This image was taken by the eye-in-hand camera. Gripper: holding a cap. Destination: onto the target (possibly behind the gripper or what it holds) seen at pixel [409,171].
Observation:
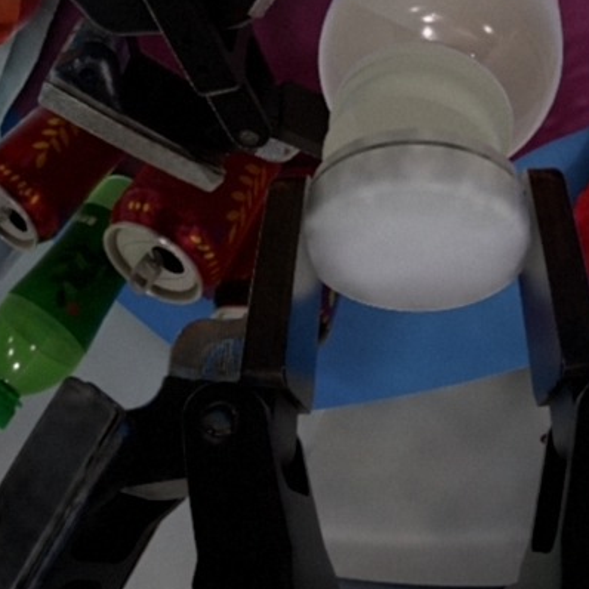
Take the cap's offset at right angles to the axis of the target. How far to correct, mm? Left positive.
3.0 mm

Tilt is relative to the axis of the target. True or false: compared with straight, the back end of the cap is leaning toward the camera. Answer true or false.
false

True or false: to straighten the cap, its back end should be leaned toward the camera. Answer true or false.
true

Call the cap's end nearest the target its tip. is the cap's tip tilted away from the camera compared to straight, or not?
no

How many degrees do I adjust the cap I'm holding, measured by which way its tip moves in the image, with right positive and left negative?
9°

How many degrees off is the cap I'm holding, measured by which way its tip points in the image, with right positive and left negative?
-9°
